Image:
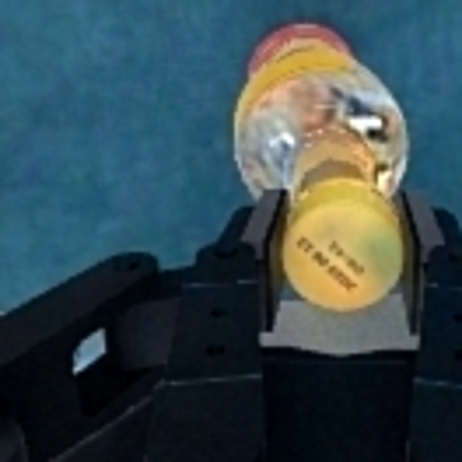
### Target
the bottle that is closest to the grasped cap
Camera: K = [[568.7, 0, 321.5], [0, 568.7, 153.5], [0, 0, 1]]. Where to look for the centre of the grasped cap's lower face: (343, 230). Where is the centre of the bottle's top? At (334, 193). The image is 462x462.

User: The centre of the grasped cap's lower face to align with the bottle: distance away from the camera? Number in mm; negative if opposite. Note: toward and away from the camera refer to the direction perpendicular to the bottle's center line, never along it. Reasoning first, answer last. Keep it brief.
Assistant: Leading end at (343, 230), bottle at (334, 193)
Gap along the axis ≈ 20.3 mm
Pushed straight on, it lands at (335, 201)
Its miss has a component of 8.6 px further from the camera
Scale that way ≈ 3.04 px/mm
Offset = 8.6 / 3.04 = 2.8 mm
Final answer: -2.8
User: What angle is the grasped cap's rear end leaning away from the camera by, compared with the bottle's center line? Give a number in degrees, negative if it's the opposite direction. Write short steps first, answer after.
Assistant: If it were straight, the grasped cap would be seen about 26° from end-on
It's seen about 25° from end-on
Its rear end leans 26 - 25 = 1° nearer to the camera, so its leading end points further from the camera
Final answer: -1
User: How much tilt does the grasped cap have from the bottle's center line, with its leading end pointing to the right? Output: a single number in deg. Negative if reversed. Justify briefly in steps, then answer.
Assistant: Leading end at (343, 230)
10 mm back along its center line: (342, 246)
If it were straight, that would be at (347, 246)
The difference has a component of 4.6 px to the left
At about 3.93 px/mm, that's 4.6 / 3.93 = 1.2 mm
Its rear end leans asin(1.2 / 10) = 7° that way, so its leading end points to the right
Final answer: 7
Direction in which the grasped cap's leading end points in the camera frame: [0.05, -0.30, 0.95]
